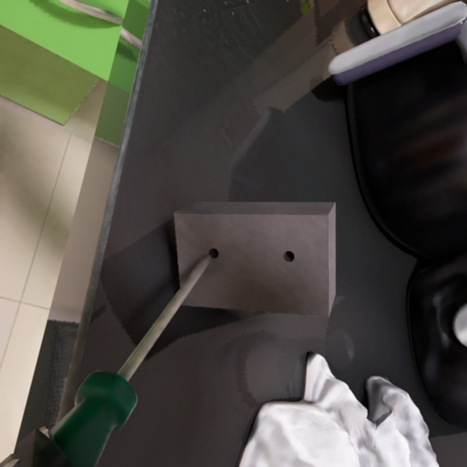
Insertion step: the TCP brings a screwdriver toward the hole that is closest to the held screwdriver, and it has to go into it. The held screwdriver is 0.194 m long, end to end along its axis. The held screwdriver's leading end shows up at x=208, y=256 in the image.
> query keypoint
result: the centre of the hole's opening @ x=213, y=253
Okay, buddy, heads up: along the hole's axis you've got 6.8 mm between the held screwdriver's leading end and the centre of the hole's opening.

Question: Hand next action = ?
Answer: Tilt the screwdriver's rear end 3° left and 10° toward the top of the picture, pivoting on its leading end. Then push it straight in.
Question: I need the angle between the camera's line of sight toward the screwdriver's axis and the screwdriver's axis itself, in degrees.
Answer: 33
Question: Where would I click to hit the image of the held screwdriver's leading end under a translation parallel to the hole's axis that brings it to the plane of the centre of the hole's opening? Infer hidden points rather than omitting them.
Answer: x=213, y=253
